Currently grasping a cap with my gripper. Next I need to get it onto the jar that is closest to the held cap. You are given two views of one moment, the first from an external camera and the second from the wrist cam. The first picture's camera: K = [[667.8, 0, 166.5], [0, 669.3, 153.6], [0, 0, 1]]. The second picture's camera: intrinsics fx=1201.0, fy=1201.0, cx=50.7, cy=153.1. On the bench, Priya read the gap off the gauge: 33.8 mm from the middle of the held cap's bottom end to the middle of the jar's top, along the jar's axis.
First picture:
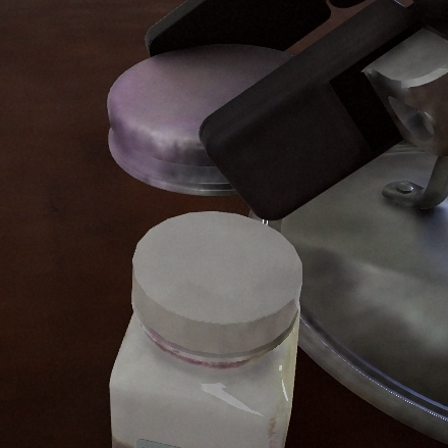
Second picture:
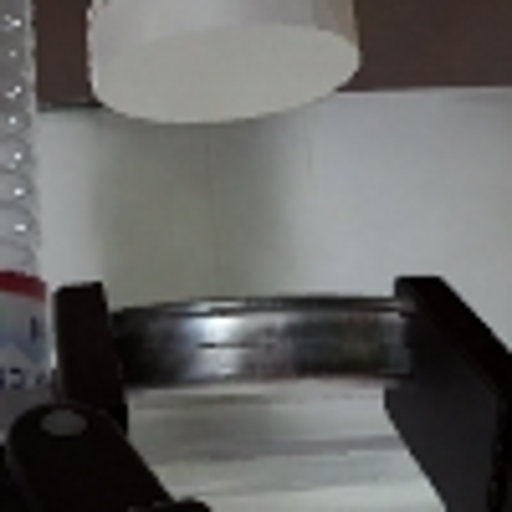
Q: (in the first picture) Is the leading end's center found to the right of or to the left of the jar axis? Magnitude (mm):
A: left, 1.7 mm
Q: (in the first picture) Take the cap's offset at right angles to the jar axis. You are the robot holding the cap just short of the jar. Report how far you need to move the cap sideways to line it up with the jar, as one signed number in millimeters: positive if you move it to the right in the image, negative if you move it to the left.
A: +1.7 mm
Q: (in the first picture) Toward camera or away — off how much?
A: 1.1 mm toward the camera.
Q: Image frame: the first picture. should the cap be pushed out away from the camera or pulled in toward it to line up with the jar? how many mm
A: pushed out away from the camera, 1.1 mm
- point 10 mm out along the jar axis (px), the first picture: [220, 226]
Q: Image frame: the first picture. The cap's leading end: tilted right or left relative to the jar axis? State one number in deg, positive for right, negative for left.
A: +6
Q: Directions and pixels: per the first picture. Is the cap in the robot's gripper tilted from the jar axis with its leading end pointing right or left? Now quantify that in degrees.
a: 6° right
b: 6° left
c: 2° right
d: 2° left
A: a
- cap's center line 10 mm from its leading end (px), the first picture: [217, 88]
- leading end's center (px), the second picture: [250, 310]
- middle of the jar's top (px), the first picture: [217, 261]
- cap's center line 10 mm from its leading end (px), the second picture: [254, 384]
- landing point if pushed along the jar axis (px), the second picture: [226, 83]
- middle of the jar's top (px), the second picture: [224, 78]
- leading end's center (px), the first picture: [219, 133]
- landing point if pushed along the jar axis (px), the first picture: [209, 263]
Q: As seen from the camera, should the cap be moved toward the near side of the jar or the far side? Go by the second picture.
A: near
